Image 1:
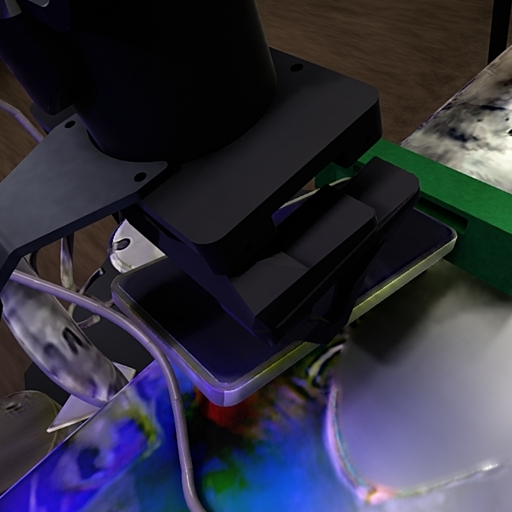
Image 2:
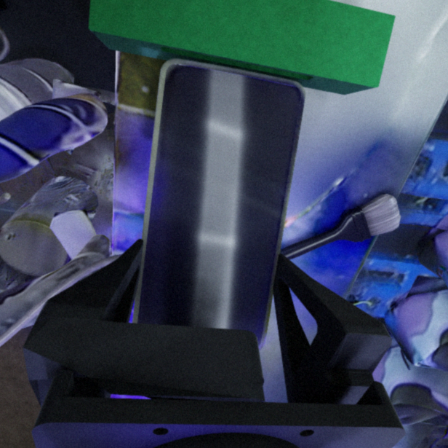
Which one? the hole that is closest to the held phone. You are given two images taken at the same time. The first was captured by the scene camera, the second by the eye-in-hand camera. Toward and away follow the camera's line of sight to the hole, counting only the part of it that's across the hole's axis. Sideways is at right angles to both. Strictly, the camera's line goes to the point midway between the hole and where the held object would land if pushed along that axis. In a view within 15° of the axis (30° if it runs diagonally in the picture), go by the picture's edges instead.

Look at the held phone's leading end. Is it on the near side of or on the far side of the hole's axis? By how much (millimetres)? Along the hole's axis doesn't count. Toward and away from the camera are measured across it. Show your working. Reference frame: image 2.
Image 2: leading end at (236, 70), hole at (238, 64)
Image 1: leading end at (402, 207), hole at (405, 197)
Let g be the gap along the axis, d the offset away from image 2's camera, and s the offset to the right in image 2
s ≈ -0.3 mm
In image 2 it looks 3.2 mm out along the axis: 0.98 g + 0.21 d = 3.2
In image 1 it looks 4.4 mm across the axis (down is positive): 0.73 d + 0.69 s = 4.4
Solving: g = 1.9 mm, d = 6.3 mm
Answer: 6.3 mm to the far side
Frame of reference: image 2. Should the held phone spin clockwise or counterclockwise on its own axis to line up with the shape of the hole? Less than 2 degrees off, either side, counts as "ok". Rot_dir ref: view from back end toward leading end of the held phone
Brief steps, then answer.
Across its leading end, its midline runs from (171, 57) to (298, 82)
Matched to the hole, that would run from (171, 58) to (298, 82)
So it's rolled about 1° clockwise
Answer: ok
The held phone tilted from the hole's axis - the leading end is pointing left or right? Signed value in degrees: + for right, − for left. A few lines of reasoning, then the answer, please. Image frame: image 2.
Leading end at (236, 70)
50 mm back along its center line: (223, 163)
If it were straight, that would be at (222, 162)
The difference has a component of 1.5 px right
At about 1.78 px/mm, that's 1.5 / 1.78 = 0.8 mm
Its back end leans asin(0.8 / 50) = 1° that way, so its leading end points left
Answer: -1
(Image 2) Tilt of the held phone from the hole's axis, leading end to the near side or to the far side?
Far side
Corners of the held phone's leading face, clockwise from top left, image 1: (357, 176), (457, 228), (452, 242), (354, 189)
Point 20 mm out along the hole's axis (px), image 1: (383, 210)
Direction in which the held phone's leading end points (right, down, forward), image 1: [0.71, -0.35, 0.61]
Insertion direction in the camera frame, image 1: [0.72, -0.40, 0.57]
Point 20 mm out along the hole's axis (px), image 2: (232, 104)
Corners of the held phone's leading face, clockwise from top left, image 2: (170, 55), (301, 80), (295, 84), (171, 60)
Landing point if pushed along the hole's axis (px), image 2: (237, 66)
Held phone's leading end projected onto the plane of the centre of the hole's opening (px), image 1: (404, 206)
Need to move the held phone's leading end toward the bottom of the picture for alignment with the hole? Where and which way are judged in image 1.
No
